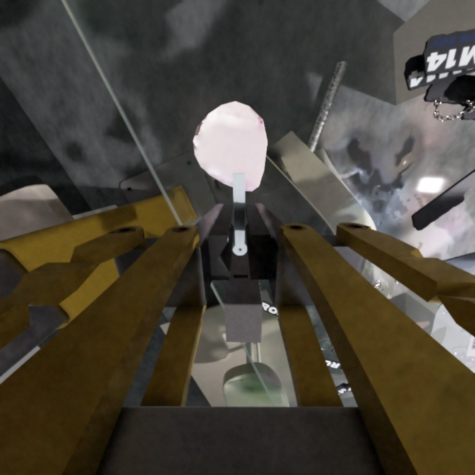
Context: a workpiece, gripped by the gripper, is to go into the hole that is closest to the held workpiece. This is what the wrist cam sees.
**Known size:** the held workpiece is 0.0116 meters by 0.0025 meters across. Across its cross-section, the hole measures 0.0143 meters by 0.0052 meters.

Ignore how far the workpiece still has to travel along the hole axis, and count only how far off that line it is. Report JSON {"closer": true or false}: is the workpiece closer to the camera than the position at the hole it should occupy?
{"closer": true}

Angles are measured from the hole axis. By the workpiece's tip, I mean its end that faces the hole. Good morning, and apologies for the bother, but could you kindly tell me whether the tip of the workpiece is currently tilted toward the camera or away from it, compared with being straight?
Away
